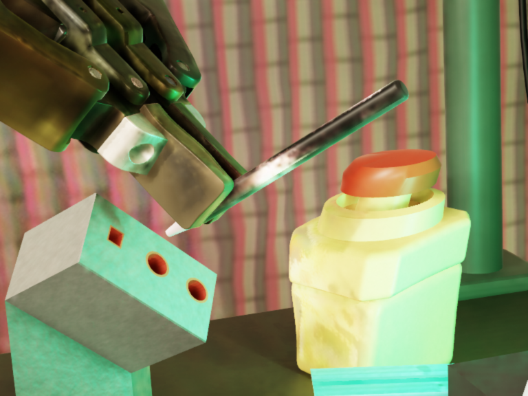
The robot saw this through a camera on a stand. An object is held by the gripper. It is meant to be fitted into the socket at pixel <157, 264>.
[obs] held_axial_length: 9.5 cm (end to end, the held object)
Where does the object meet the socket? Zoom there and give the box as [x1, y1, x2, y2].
[90, 190, 200, 300]
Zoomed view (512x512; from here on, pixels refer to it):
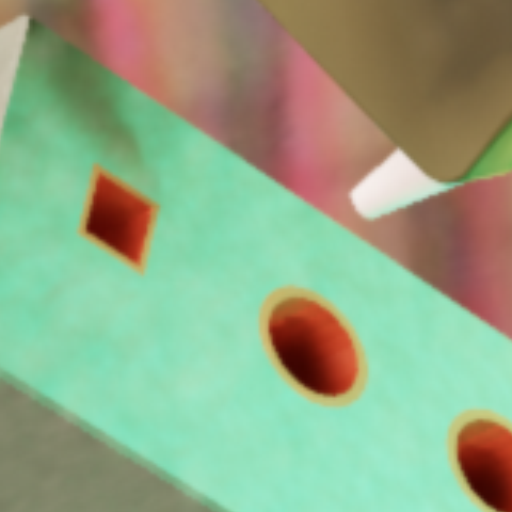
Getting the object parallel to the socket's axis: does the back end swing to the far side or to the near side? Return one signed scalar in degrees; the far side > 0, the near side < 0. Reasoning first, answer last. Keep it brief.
If it were straight, the object would be seen about 49° from end-on
It's seen about 61° from end-on
Its back end leans 61 - 49 = 12° to the far side, so its leading end points to the near side
Final answer: -12
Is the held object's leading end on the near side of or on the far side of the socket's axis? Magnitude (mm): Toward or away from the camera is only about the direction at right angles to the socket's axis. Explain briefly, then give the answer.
Leading end at (361, 205), socket at (313, 346)
Gap along the axis ≈ 12.8 mm
Pushed straight in, it lands at (242, 265)
Its miss has a component of 27.4 px to the near side
Scale that way ≈ 9.25 px/mm
Offset = 27.4 / 9.25 = 3.0 mm
Final answer: Near side, 3.0 mm
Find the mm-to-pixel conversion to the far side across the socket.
9.2
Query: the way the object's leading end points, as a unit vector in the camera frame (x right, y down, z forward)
[-0.78, 0.47, 0.41]
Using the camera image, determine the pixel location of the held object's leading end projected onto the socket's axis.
(433, 288)
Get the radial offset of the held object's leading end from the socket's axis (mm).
8.2 mm
